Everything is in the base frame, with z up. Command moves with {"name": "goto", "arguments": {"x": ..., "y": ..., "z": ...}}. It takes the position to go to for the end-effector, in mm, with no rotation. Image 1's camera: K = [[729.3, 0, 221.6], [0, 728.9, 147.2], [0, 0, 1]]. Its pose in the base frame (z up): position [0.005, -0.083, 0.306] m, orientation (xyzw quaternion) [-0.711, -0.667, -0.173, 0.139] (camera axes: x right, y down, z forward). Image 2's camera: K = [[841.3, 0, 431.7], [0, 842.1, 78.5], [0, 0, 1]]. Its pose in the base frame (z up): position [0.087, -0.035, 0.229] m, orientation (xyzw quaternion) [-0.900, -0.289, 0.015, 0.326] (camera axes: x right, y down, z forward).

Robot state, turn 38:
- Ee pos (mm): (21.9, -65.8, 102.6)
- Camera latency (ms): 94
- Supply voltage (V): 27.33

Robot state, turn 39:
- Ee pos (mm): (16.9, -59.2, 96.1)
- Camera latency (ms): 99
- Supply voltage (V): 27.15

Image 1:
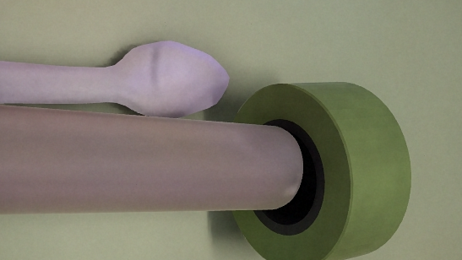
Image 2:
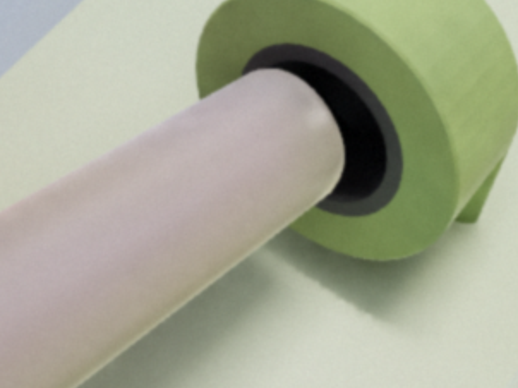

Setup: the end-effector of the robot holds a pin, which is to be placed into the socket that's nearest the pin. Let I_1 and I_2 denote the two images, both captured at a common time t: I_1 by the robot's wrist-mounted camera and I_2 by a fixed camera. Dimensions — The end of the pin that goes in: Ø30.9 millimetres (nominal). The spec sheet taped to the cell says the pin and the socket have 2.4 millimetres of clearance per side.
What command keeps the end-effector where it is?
{"name": "goto", "arguments": {"x": 16.9, "y": -59.2, "z": 96.1}}

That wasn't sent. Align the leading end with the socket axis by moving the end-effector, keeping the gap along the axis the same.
{"name": "goto", "arguments": {"x": 20.7, "y": -59.3, "z": 95.6}}

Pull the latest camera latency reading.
99 ms
